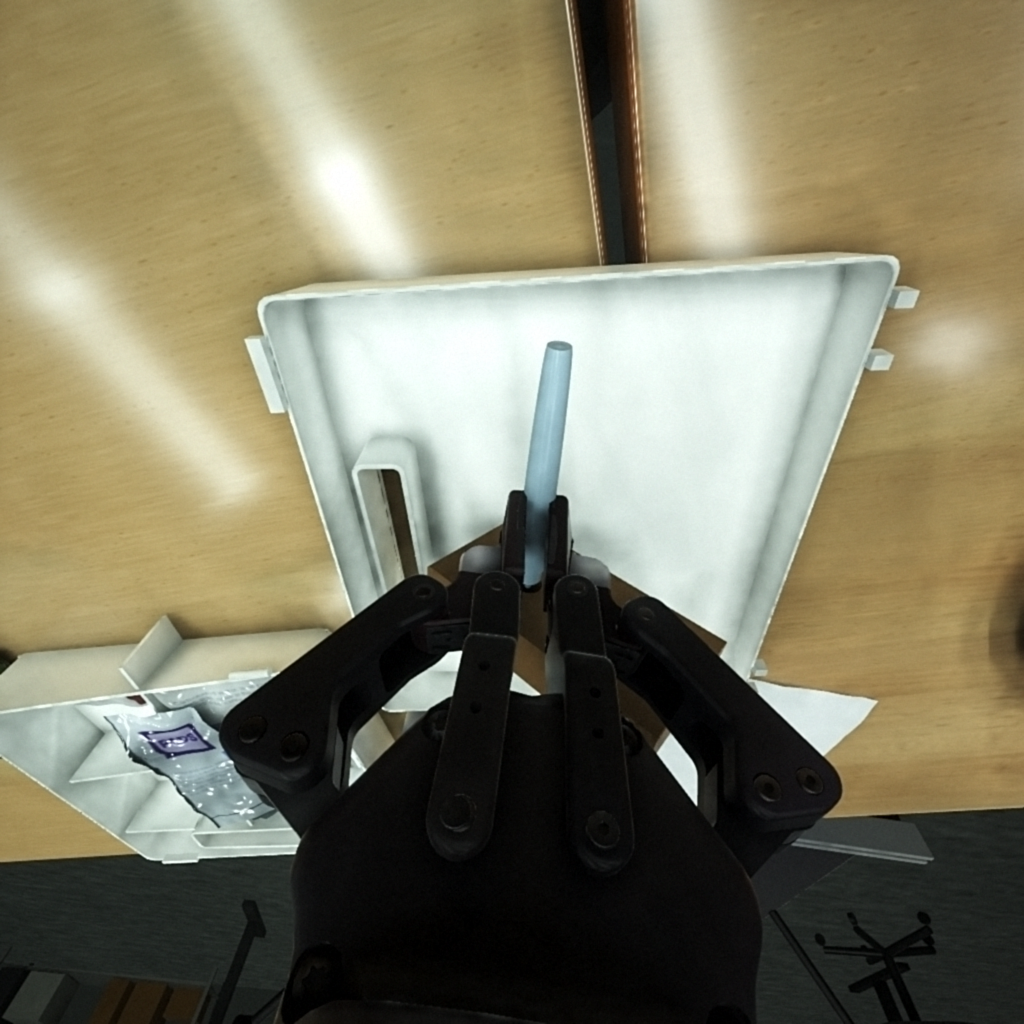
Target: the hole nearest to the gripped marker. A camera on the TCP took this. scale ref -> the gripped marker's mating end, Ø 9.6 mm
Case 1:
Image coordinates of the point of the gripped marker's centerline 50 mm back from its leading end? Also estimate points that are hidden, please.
(541, 488)
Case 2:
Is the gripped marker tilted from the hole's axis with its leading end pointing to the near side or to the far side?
far side
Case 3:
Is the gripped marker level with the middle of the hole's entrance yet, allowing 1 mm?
yes
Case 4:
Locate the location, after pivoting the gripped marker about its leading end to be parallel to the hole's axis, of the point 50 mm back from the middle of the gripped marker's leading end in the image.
(543, 480)
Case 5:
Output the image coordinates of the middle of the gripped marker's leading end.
(527, 586)
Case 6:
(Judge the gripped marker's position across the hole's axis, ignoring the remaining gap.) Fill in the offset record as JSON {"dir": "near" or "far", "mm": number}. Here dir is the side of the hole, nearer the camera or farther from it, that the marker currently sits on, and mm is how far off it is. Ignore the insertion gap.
{"dir": "near", "mm": 2.1}
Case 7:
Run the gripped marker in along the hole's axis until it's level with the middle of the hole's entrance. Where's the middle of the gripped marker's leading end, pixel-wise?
(527, 587)
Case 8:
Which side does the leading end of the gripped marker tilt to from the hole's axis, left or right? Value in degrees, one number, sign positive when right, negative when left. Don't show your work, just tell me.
0
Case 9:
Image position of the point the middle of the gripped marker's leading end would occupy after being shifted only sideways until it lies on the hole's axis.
(528, 583)
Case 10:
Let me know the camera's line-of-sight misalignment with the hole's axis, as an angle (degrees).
47°
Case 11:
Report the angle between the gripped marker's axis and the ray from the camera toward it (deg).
41°
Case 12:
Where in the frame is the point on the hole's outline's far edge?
(530, 574)
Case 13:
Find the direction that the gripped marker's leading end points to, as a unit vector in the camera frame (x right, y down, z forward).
[-0.07, 0.76, 0.65]
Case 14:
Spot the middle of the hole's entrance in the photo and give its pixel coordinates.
(528, 583)
